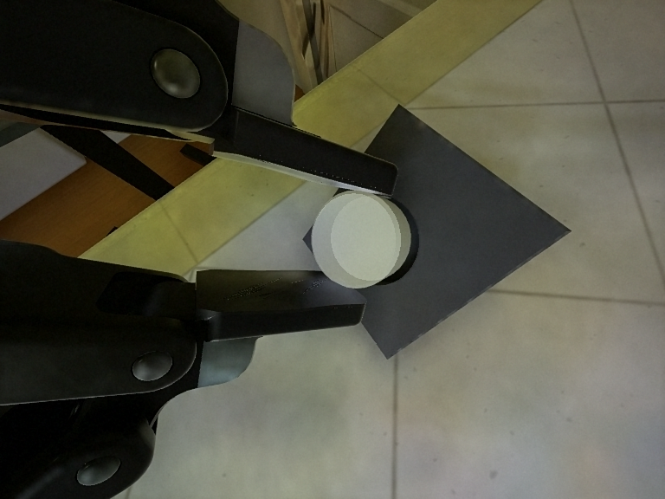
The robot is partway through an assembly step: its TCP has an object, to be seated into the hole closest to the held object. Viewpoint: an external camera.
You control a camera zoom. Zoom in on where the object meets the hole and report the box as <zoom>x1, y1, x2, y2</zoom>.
<zoom>290, 160, 490, 360</zoom>
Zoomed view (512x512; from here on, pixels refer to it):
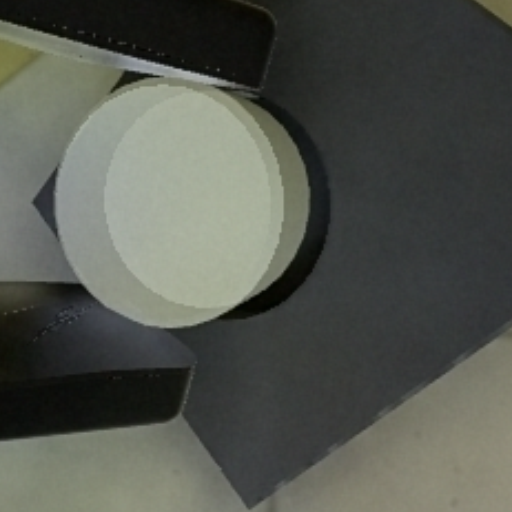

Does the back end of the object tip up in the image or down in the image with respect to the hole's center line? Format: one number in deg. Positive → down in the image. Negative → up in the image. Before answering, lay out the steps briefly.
Leading end at (198, 200)
10 mm back along its center line: (165, 203)
If it were straight, that would be at (153, 201)
The difference has a component of 2.4 px down in the image
At about 8.99 px/mm, that's 2.4 / 8.99 = 0.3 mm
Its back end leans asin(0.3 / 10) = 2° that way, so its leading end points up in the image
Answer: 2

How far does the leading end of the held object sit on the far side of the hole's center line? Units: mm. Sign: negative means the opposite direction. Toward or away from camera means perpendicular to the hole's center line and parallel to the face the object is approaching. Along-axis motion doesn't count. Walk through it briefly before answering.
Leading end at (198, 200), hole at (215, 206)
Gap along the axis ≈ 5.0 mm
Pushed straight in, it lands at (217, 200)
Its miss has a component of 1.8 px closer to the camera
Scale that way ≈ 6.81 px/mm
Offset = 1.8 / 6.81 = 0.3 mm
Answer: -0.3

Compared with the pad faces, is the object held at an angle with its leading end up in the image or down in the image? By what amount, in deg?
0°

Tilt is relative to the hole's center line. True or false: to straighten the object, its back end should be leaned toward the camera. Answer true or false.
false

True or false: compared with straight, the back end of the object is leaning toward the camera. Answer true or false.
true

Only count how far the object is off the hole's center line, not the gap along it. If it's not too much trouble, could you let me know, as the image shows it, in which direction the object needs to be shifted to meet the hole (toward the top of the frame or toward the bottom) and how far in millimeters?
Toward the bottom of the frame, 0.7 mm

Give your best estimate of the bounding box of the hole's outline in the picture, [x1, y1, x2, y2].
[124, 90, 330, 320]

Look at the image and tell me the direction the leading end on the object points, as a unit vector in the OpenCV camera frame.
[0.49, -0.07, 0.87]

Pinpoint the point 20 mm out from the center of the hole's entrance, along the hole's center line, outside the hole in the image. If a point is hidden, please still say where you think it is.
(124, 208)

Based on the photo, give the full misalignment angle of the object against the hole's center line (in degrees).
9°
